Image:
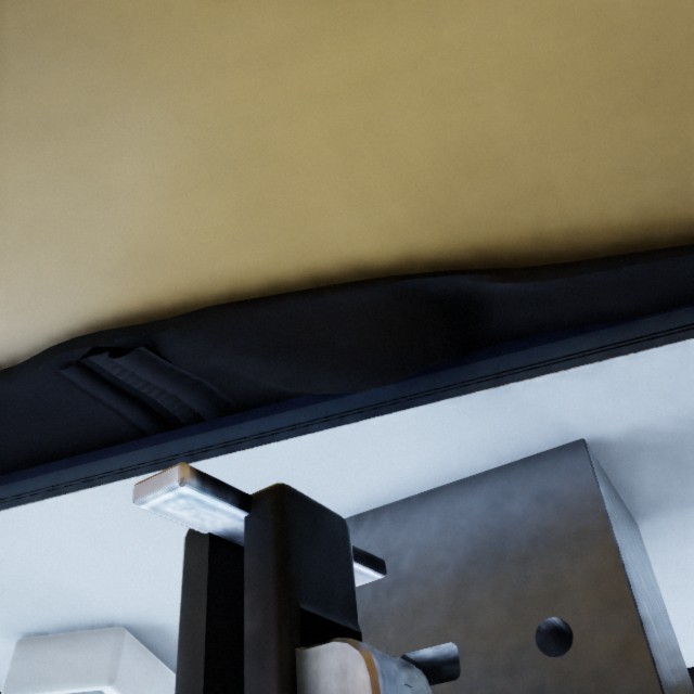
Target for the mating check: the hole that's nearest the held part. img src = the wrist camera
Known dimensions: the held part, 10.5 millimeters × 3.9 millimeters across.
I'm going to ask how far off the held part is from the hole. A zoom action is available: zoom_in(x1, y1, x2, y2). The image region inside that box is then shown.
zoom_in(280, 454, 520, 694)
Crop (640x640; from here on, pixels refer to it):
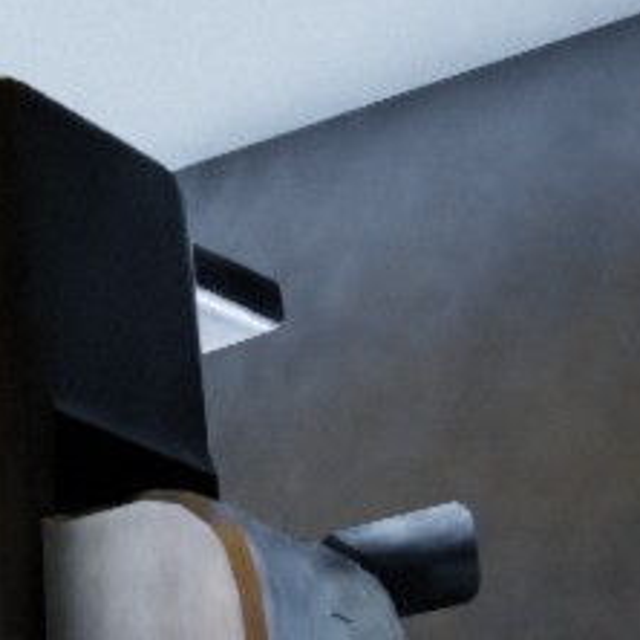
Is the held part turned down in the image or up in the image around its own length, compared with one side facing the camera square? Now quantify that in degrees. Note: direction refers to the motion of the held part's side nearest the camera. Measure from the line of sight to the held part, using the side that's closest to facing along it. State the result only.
up, 35.8°
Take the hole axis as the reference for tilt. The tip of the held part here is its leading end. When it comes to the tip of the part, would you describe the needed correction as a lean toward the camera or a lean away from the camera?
Toward
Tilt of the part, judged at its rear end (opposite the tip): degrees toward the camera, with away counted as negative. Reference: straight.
3.7°
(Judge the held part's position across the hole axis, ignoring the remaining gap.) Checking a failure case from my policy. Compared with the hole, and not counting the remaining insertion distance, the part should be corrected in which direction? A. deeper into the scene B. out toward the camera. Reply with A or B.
B
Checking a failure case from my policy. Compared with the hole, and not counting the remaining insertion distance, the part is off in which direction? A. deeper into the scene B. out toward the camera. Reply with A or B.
A
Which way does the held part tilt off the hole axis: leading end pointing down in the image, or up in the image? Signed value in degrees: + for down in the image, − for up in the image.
-7.1
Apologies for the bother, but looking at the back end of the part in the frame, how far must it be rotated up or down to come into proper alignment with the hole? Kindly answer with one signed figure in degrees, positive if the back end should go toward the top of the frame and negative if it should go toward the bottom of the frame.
+7.1°
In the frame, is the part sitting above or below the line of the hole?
Above
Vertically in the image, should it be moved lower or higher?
Lower
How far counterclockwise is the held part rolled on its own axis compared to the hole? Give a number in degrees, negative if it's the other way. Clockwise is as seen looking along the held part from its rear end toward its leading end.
1.4
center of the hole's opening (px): [397, 567]
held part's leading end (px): [228, 323]
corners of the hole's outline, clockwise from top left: [316, 536], [470, 498], [483, 599], [324, 635]
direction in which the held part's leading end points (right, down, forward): [0.54, 0.46, 0.70]
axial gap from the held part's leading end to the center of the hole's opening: 30 mm
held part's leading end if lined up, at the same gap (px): [215, 448]
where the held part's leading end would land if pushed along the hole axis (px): [402, 451]
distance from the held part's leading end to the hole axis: 9 mm
